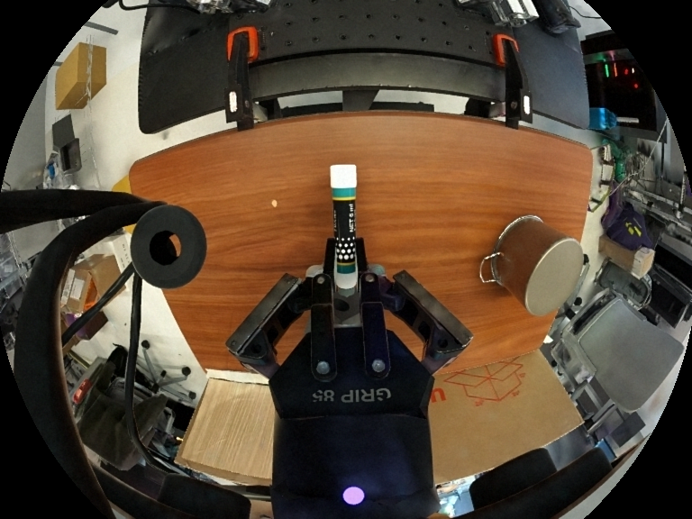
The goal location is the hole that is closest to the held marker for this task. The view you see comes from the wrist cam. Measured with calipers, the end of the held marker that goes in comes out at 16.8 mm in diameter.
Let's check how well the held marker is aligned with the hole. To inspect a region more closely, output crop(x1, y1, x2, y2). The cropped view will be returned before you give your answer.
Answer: crop(310, 210, 440, 340)
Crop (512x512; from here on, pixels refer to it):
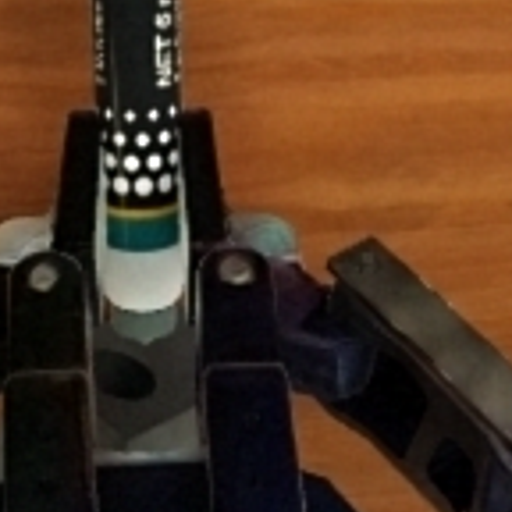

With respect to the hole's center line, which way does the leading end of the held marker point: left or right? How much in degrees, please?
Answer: right, 20°

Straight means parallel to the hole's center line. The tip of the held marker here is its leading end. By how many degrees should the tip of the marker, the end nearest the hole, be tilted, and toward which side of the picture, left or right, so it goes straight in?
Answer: 20° to the left

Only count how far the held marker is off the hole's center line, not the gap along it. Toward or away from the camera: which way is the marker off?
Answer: Toward the camera
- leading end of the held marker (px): (144, 342)
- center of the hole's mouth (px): (118, 374)
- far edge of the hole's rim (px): (126, 354)
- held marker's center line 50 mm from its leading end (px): (138, 109)
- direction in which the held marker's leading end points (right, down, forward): [0.03, 0.94, 0.35]
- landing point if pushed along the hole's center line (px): (118, 407)
